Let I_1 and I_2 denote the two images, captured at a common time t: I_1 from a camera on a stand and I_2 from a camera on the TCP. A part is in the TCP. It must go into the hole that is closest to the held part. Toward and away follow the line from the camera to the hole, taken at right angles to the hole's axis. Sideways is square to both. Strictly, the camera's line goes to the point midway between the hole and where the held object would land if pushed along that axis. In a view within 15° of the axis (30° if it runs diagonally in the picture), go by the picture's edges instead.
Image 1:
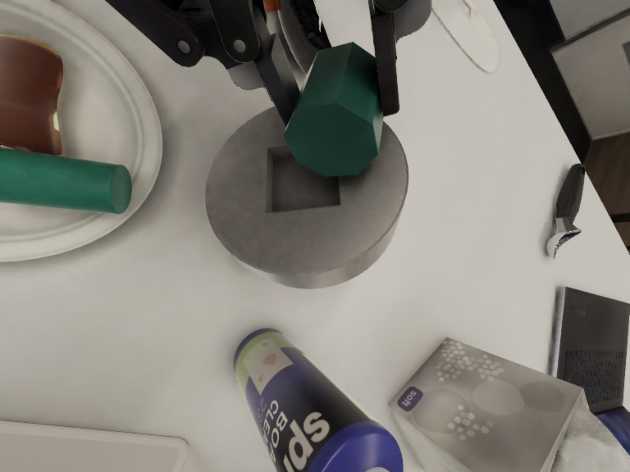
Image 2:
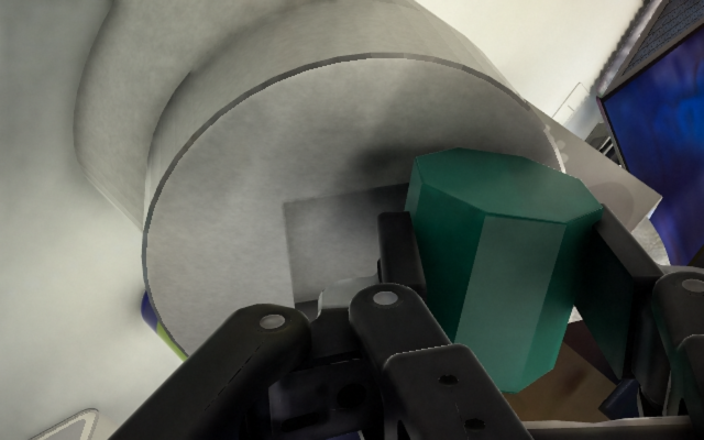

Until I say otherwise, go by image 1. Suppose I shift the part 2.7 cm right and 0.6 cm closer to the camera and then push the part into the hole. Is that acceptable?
Not yet. That move goes the wrong way. Tilt the part's rear end 8° right and 12° closer to the camera, pivoting on its leading end. Roll it 13° counterclockwise, as seen from its rear end. Move the part 2.7 cm left and 0.6 cm closer to the camera. Then guide it straight in.
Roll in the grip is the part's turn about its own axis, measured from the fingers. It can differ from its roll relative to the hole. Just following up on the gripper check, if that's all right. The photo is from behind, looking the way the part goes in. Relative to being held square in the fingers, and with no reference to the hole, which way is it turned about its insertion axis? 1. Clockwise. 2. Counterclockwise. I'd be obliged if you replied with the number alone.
1
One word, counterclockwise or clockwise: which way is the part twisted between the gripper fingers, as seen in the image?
clockwise
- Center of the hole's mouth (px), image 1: (301, 174)
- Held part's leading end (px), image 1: (347, 146)
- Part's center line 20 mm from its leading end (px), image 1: (337, 112)
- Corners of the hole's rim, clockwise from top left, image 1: (267, 147), (334, 138), (340, 205), (265, 213)
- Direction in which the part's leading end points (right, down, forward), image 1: [0.32, 0.50, 0.80]
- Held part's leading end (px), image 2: (471, 228)
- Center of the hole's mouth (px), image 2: (365, 257)
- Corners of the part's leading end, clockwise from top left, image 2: (450, 145), (528, 156), (490, 302), (418, 294)
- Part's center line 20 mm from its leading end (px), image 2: (485, 266)
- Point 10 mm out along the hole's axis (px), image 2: (373, 282)
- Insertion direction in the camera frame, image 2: [-0.19, -0.56, 0.80]
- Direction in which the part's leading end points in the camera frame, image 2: [-0.02, -0.42, 0.91]
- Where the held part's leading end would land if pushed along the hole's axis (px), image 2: (463, 213)
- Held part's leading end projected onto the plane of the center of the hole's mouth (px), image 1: (348, 154)
